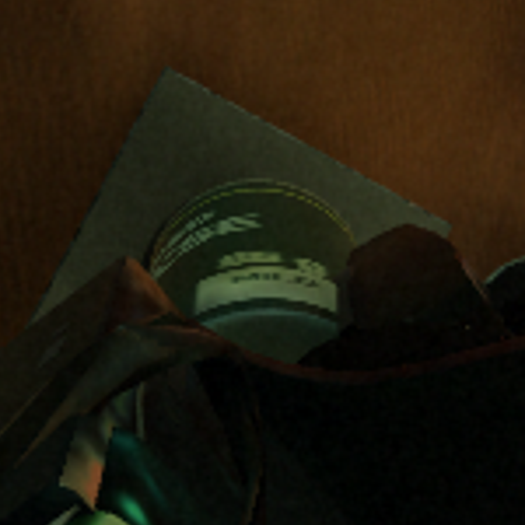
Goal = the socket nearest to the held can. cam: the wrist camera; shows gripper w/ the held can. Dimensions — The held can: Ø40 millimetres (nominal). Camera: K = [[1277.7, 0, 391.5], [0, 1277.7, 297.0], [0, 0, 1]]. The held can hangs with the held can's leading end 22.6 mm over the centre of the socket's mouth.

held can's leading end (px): (257, 283)
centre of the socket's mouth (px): (240, 286)
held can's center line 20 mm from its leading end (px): (260, 318)
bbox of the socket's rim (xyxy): [139, 186, 338, 385]
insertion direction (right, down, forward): [-0.22, -0.07, 0.97]
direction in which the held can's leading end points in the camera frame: [-0.12, -0.31, 0.94]
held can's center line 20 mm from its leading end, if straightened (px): (272, 290)
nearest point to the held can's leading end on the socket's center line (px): (254, 294)
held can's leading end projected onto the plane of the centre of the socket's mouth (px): (244, 276)

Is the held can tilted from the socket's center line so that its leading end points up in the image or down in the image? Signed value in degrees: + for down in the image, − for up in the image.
-14

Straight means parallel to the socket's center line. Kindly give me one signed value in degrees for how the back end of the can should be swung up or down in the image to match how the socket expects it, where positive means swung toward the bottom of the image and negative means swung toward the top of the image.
-14°

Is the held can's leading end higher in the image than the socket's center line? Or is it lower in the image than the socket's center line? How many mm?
2 mm higher

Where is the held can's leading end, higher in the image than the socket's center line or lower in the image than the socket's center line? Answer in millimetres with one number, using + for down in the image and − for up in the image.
-2
